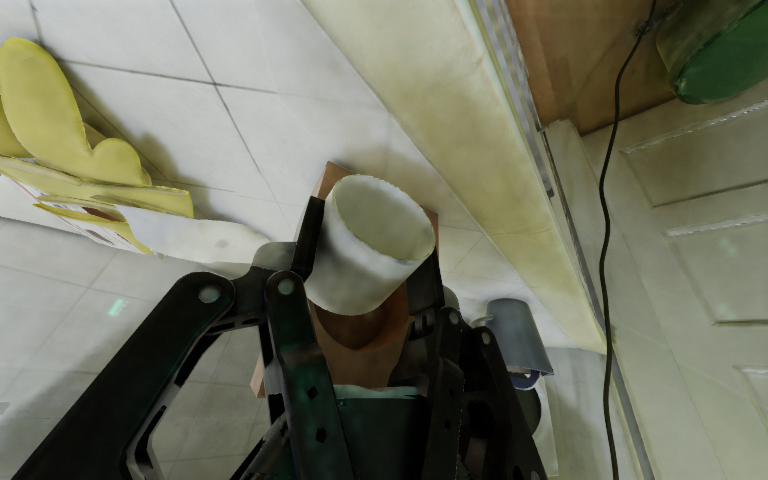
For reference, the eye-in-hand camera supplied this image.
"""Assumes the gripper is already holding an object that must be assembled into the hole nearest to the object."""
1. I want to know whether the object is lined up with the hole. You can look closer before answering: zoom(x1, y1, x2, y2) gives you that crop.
zoom(190, 130, 480, 420)
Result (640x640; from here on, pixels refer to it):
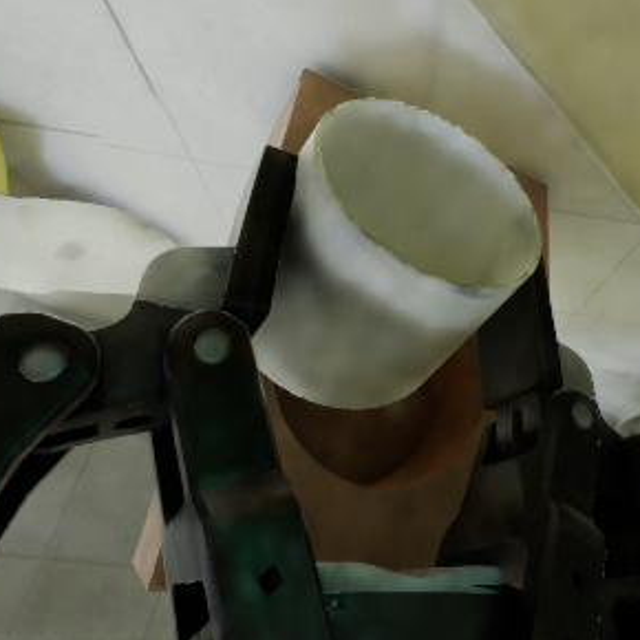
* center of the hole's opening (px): [389, 370]
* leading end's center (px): [339, 308]
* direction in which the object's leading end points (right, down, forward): [-0.50, 0.55, 0.67]
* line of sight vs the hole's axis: 29°
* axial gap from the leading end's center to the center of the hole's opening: 6.9 mm
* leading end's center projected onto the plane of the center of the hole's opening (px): [330, 314]
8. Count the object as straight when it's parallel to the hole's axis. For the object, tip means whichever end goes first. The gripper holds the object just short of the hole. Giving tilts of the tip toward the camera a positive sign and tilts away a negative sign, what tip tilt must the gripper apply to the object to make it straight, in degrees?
-7°
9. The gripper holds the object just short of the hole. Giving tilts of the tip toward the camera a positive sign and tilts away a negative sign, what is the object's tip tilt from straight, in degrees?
+7°
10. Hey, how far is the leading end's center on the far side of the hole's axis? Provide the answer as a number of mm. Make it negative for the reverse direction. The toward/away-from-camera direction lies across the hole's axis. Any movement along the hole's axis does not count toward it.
-9.0
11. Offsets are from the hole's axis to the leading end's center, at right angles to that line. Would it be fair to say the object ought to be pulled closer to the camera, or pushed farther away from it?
pushed
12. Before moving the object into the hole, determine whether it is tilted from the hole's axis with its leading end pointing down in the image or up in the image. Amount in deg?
10° down
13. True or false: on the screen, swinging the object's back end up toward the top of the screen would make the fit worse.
True
